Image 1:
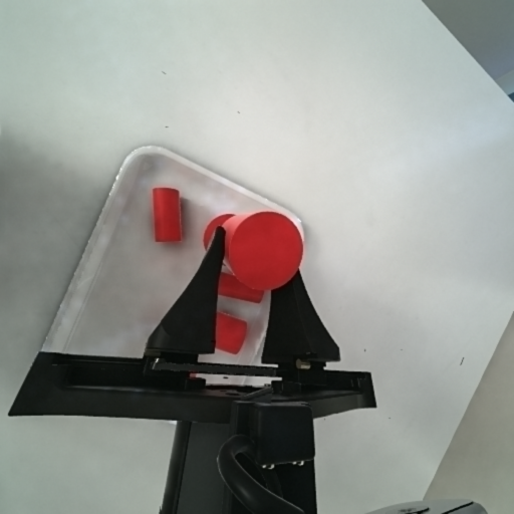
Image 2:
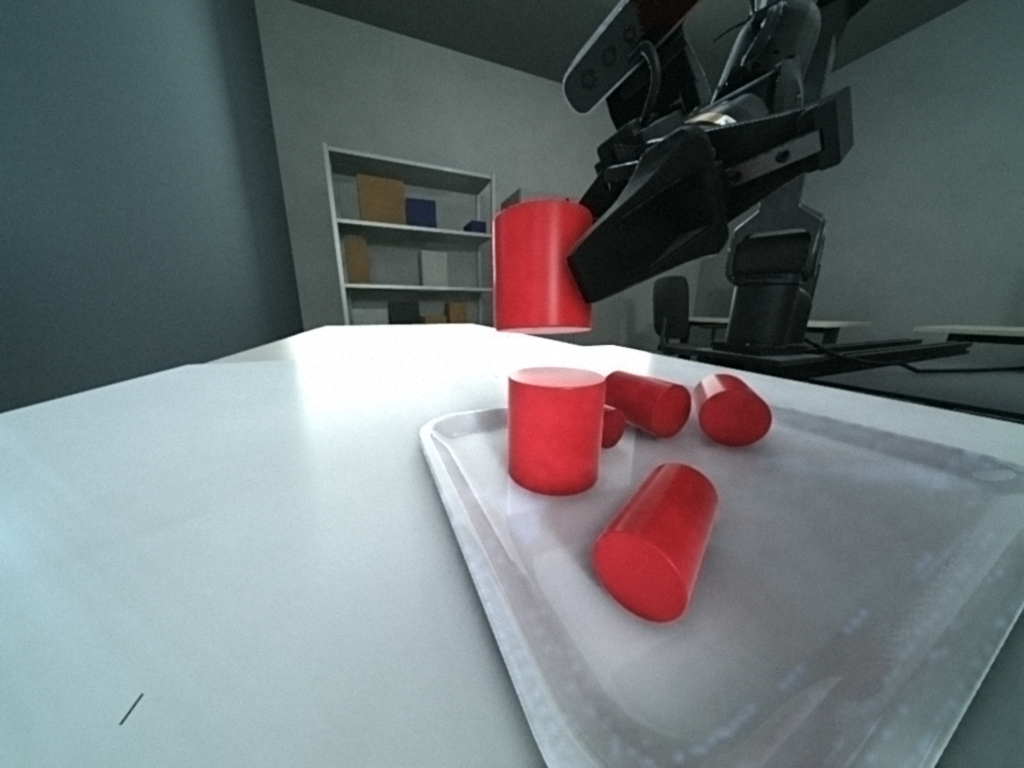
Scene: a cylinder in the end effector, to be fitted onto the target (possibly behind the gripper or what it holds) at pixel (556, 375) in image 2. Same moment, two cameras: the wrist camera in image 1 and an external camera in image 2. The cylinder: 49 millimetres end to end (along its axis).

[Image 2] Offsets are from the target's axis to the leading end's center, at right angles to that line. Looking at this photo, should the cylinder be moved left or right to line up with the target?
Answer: It should be moved right.

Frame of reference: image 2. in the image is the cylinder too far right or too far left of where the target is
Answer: too far left

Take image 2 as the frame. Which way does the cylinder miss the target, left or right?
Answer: left

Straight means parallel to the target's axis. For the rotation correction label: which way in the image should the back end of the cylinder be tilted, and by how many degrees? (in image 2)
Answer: Right, 2.3°

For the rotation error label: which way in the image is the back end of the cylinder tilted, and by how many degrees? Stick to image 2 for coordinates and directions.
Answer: Left, 2.3°

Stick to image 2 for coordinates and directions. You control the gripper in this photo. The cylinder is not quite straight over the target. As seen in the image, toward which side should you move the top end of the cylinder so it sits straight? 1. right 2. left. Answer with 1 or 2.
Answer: 1

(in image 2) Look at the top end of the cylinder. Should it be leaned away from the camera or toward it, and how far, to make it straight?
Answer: Toward the camera, 8.0 degrees

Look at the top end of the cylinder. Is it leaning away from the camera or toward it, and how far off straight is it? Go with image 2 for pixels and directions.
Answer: Away from the camera, 8.0 degrees

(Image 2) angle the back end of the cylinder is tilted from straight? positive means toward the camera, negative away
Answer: -8.0°

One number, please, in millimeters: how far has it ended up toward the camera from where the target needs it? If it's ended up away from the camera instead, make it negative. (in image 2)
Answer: -8 mm

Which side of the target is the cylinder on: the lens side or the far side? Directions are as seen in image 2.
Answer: the far side

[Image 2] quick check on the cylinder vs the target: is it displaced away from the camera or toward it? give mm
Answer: away from the camera, 8 mm
